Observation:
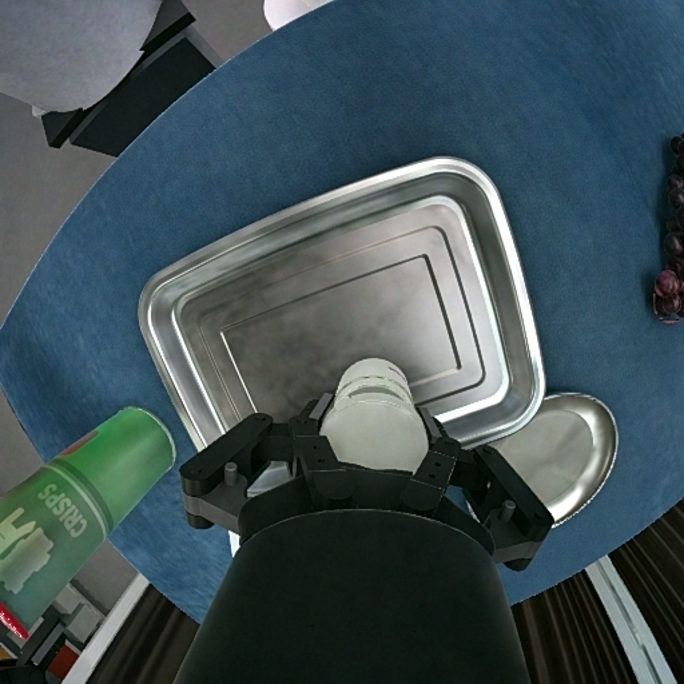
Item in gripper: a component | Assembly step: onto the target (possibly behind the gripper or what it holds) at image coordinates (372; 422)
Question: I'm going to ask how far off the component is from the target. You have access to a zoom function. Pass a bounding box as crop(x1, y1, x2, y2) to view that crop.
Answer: crop(260, 330, 440, 510)
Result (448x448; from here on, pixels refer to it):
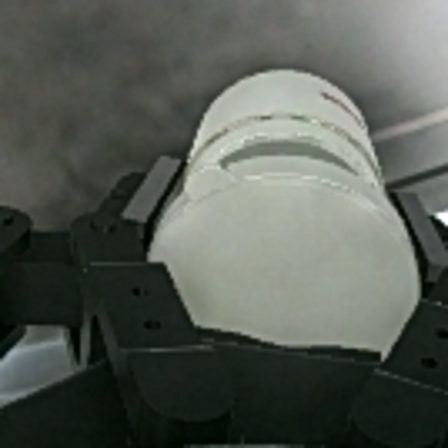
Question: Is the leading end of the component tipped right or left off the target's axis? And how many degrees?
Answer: 0 deg
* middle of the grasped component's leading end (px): (280, 276)
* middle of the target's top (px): (280, 229)
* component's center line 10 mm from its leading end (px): (280, 302)
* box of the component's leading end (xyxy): [148, 154, 413, 381]
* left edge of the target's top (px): (175, 226)
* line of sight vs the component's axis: 30 deg
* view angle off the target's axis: 27 deg
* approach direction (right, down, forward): [0.09, -0.24, 0.97]
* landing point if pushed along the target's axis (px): (281, 237)
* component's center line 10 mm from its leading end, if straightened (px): (280, 303)
